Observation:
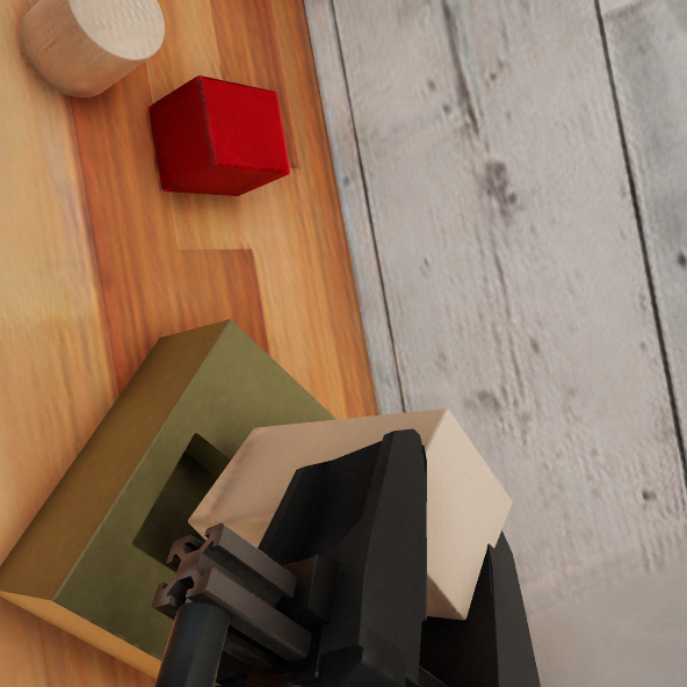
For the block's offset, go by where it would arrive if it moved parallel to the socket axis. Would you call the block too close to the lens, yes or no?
No

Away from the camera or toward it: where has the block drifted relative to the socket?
Away from it

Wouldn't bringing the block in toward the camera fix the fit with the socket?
Yes

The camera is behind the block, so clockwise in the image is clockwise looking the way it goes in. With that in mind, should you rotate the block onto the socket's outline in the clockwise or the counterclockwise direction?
Rotate it in the counterclockwise direction.

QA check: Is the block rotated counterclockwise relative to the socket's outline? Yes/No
No

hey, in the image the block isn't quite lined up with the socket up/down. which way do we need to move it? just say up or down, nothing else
down

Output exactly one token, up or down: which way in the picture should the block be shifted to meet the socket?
down
